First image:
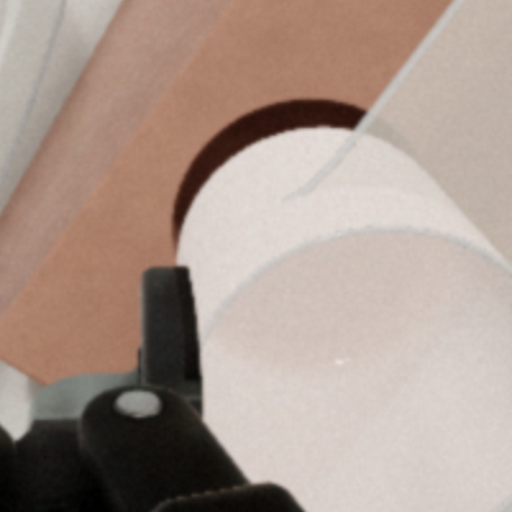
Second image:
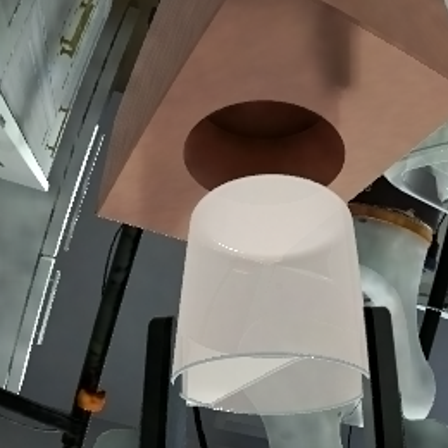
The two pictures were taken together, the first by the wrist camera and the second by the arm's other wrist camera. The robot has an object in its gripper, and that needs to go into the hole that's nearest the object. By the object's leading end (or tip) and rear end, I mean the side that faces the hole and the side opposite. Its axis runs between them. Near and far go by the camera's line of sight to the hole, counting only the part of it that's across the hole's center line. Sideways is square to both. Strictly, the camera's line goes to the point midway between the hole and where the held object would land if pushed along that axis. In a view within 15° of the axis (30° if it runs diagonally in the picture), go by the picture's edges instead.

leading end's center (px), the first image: (312, 252)
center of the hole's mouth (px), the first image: (303, 225)
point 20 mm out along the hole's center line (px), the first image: (322, 271)
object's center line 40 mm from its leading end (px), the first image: (361, 372)
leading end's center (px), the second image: (271, 219)
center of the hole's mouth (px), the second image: (264, 158)
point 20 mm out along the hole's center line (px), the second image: (264, 215)
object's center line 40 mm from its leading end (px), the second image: (271, 357)
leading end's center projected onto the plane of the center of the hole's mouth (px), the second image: (271, 165)
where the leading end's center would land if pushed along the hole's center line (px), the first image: (293, 209)
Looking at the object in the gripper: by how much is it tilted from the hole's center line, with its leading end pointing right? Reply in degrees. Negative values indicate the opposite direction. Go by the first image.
0
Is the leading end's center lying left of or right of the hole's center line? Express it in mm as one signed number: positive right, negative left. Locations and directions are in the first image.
0
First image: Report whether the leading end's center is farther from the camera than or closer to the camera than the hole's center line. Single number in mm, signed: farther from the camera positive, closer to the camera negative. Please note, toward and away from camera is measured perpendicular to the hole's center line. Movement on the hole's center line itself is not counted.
-4
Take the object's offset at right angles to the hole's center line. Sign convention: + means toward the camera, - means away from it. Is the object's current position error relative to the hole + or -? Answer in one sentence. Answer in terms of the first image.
The error is +.
